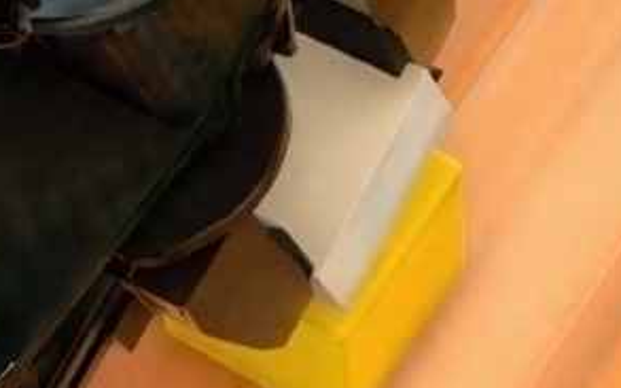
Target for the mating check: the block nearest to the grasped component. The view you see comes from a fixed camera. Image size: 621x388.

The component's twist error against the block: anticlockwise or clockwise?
The twist error is anticlockwise.
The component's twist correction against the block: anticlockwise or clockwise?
The twist correction is clockwise.
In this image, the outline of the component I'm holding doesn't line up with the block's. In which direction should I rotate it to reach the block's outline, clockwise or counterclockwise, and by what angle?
Clockwise, 2.8°.
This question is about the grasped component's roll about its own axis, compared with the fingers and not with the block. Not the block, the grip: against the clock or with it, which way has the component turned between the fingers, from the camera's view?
against
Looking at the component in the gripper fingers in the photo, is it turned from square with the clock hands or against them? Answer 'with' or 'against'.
against
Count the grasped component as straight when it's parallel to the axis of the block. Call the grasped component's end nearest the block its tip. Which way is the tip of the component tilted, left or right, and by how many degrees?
Right, 12.6 degrees
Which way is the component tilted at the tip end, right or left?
Right
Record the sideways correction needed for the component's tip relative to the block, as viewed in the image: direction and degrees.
Left, 12.6°
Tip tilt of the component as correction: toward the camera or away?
As correction, the tip should be tilted 7.4° toward the camera.
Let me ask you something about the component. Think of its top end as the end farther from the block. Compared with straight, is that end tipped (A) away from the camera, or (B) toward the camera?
B
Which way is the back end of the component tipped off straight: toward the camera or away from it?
The back end is tipped toward the camera.
